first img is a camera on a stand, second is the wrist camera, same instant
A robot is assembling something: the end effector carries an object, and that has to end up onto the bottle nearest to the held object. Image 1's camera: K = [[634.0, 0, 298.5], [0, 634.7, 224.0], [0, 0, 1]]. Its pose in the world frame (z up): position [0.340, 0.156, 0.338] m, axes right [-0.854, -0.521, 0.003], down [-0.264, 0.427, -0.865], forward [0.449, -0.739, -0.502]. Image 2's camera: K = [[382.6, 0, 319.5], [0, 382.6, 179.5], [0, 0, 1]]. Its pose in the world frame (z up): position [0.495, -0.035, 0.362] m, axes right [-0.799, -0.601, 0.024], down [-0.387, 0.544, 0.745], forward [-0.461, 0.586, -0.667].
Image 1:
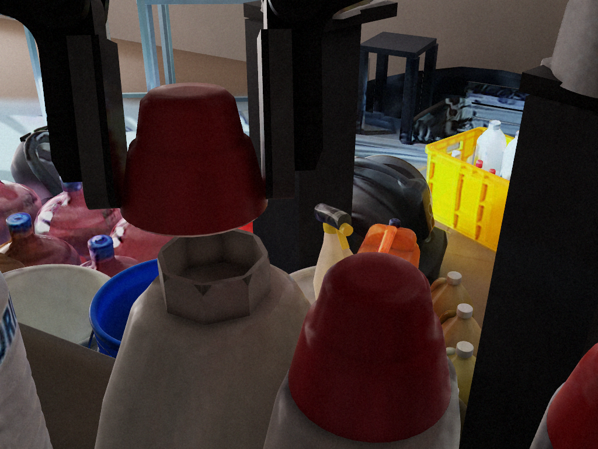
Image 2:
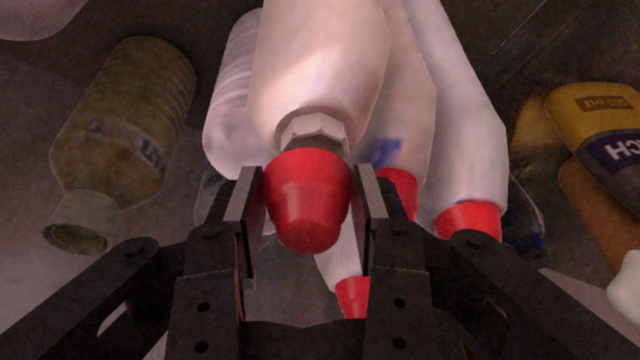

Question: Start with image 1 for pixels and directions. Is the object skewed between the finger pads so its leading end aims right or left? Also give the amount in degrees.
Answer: Left, 0.7°
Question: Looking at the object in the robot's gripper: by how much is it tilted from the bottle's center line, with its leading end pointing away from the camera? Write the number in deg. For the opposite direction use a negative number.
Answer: -4.7
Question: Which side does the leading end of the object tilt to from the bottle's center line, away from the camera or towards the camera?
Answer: Towards
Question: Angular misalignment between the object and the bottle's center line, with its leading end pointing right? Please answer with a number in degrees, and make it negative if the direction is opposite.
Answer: -0.8
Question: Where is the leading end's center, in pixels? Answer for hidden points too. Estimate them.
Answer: (195,206)
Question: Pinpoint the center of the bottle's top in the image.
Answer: (212,253)
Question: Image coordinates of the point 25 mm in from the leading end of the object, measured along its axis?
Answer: (188,104)
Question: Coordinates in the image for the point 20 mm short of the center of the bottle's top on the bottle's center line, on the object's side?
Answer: (207,181)
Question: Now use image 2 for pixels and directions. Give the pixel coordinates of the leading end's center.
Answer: (307,181)
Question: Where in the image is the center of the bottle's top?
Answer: (315,157)
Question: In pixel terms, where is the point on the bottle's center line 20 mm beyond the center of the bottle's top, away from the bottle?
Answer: (316,195)
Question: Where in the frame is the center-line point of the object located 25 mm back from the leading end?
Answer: (308,232)
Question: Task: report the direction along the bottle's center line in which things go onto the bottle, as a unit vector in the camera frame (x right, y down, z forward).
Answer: [-0.02, -0.75, 0.67]
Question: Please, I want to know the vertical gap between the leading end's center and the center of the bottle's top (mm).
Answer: 13 mm
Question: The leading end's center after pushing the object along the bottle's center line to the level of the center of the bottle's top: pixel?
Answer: (307,157)
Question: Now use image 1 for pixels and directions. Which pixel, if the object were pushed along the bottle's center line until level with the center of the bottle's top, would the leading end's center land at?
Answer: (199,253)
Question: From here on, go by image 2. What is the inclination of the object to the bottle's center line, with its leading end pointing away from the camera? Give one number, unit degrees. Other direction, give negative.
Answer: 4.8
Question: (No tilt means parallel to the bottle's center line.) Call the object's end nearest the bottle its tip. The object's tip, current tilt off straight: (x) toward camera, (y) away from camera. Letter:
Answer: y
